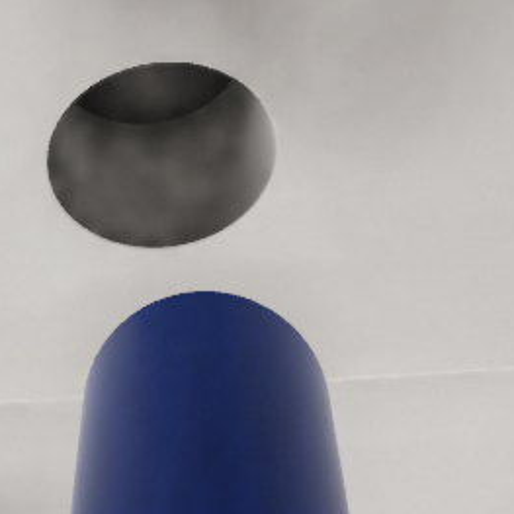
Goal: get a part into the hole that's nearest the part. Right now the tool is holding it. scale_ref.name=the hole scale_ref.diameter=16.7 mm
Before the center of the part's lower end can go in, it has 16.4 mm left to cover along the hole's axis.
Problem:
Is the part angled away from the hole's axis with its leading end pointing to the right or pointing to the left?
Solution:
right
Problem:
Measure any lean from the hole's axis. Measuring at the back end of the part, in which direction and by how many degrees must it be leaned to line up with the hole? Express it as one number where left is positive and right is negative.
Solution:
-4°
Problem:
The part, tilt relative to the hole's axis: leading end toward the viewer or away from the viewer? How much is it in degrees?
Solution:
away, 20 degrees
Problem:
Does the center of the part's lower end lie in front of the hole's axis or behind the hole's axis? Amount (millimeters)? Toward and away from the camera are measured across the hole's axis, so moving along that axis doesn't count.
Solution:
behind, 6.2 mm
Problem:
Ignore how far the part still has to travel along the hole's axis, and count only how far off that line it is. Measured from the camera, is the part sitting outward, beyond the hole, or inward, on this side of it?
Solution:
Outward
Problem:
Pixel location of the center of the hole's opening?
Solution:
(162, 158)
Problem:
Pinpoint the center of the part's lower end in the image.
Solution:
(206, 408)
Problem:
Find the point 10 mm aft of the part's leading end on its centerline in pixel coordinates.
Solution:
(209, 505)
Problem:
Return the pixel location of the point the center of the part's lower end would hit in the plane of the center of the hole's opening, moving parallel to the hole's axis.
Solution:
(179, 221)
